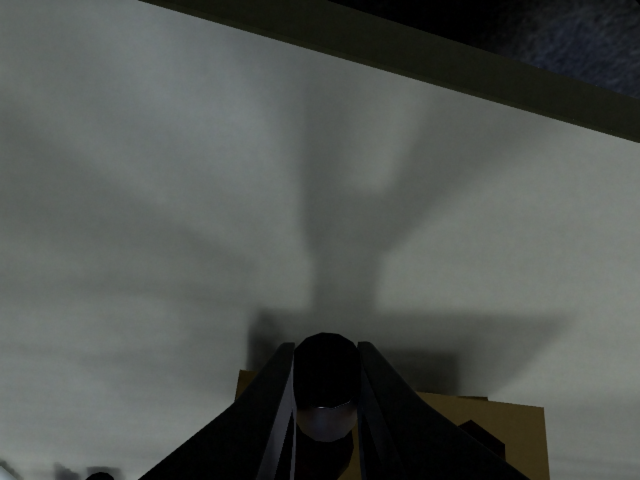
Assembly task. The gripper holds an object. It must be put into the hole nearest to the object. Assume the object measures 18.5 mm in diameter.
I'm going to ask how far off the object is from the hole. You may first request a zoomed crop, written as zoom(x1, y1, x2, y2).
zoom(220, 250, 450, 480)
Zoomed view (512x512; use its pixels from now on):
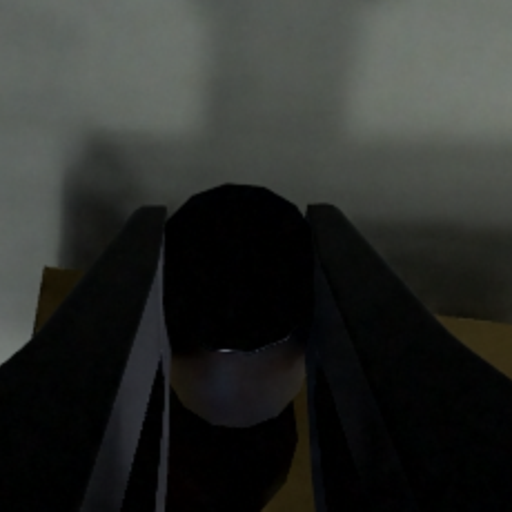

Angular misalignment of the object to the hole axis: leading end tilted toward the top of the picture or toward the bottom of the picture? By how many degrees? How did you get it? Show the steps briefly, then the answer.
Leading end at (235, 350)
30 mm back along its center line: (237, 297)
If it were straight, that would be at (268, 309)
The difference has a component of 11.5 px toward the top of the picture
At about 10.01 px/mm, that's 11.5 / 10.01 = 1.1 mm
Its tail end leans asin(1.1 / 30) = 2° that way, so its leading end points toward the bottom of the picture
Final answer: Down, 2°

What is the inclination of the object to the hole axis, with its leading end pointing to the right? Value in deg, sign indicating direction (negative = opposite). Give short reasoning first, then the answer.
Leading end at (235, 350)
30 mm back along its center line: (237, 297)
If it were straight, that would be at (268, 309)
The difference has a component of 31.2 px to the left
At about 9.71 px/mm, that's 31.2 / 9.71 = 3.2 mm
Its tail end leans asin(3.2 / 30) = 6° that way, so its leading end points to the right
Final answer: 6

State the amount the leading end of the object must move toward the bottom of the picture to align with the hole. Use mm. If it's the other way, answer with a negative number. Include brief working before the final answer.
Leading end at (235, 350), hole at (206, 428)
Gap along the axis ≈ 2.4 mm
Pushed straight in, it lands at (233, 353)
Its miss has a component of 75.6 px toward the top of the picture
Scale that way ≈ 8.42 px/mm
Offset = 75.6 / 8.42 = 9.0 mm
Final answer: 9.0

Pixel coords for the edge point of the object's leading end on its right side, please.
(309, 350)

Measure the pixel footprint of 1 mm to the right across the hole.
8.1

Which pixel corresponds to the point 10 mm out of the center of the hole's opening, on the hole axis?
(214, 421)

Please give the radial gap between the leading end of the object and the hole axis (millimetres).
9.6 mm
